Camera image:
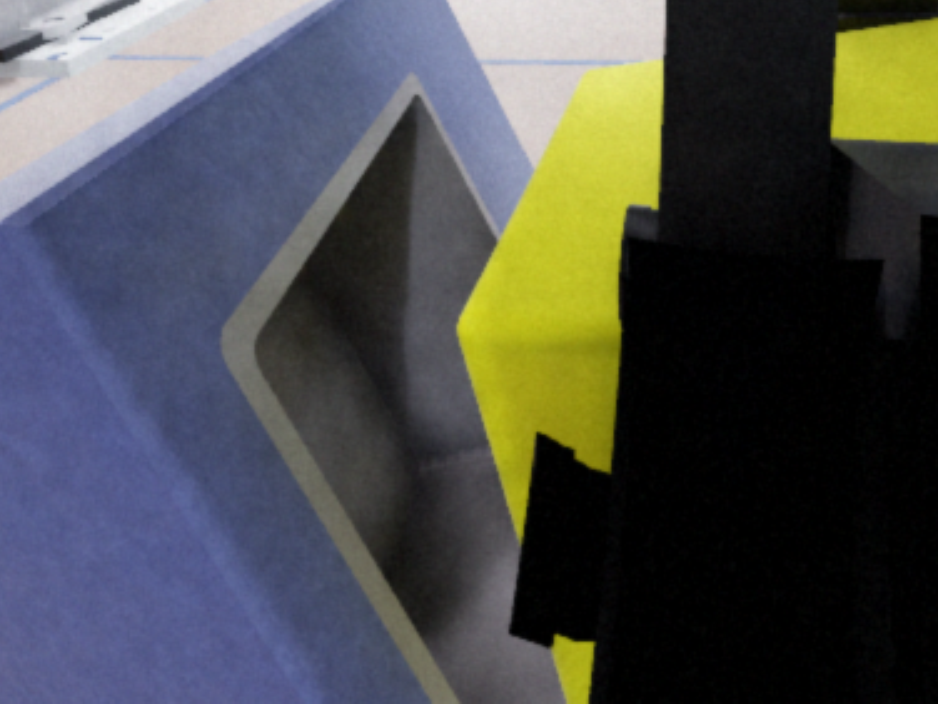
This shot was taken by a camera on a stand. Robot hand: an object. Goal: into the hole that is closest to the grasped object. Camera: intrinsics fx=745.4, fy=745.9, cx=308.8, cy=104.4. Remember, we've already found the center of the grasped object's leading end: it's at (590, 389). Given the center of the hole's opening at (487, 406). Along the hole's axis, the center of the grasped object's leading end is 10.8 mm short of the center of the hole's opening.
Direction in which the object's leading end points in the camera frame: [-0.83, 0.13, 0.54]
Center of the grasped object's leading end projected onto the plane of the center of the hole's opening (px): (488, 411)
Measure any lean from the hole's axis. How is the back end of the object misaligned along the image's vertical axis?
Tilted down
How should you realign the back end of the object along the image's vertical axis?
Tilt it up
